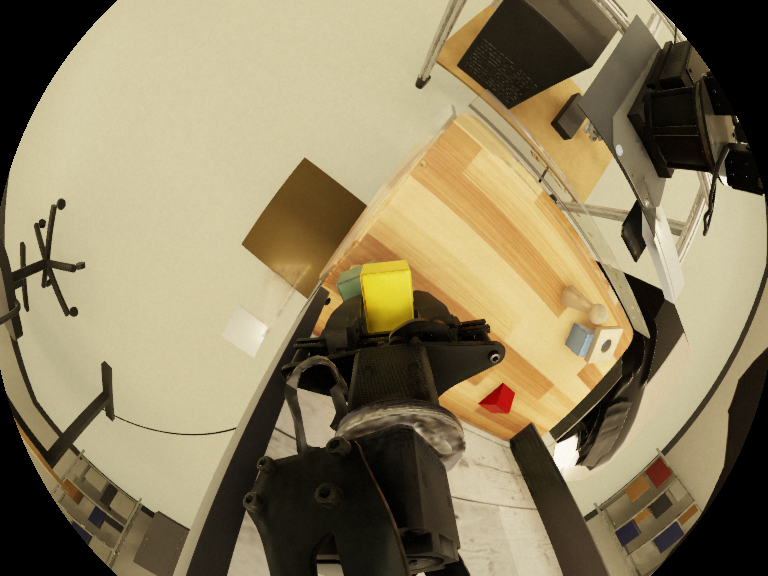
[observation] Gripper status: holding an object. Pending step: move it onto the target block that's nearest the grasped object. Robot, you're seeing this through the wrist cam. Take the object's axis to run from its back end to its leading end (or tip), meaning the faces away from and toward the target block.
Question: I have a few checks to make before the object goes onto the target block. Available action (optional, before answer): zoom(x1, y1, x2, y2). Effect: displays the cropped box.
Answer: zoom(300, 250, 460, 410)
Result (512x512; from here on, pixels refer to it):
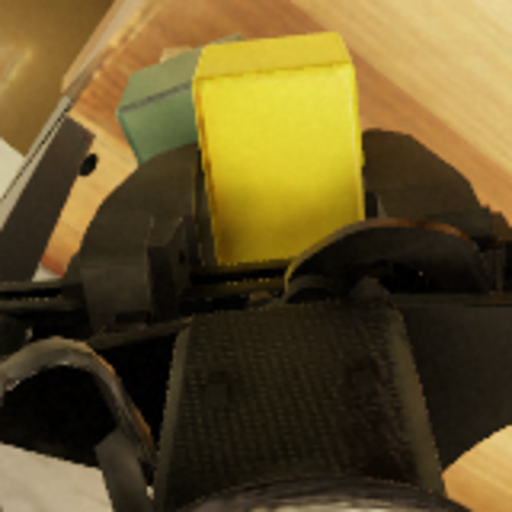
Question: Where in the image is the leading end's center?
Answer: (287, 179)
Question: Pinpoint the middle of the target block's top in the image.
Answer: (202, 150)
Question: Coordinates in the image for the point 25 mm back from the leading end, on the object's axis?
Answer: (290, 225)
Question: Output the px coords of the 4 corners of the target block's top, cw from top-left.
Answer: (111, 110), (243, 63), (291, 189), (165, 231)
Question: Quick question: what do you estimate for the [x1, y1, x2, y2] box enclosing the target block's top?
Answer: [111, 63, 291, 231]
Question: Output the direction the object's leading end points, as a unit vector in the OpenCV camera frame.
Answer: [0.00, -0.28, 0.96]
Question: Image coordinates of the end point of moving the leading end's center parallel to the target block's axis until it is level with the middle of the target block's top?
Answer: (287, 173)
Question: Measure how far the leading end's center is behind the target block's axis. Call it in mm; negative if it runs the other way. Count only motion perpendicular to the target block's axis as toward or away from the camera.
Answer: 6
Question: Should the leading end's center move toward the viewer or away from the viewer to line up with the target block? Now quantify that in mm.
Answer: toward, 6 mm
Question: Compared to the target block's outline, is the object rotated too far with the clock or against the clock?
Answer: with
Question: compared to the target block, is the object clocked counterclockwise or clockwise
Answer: clockwise
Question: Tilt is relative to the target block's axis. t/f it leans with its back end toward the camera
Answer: true
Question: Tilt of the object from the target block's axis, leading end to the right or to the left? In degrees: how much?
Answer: right, 2°
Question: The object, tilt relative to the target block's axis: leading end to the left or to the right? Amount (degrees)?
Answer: right, 2°
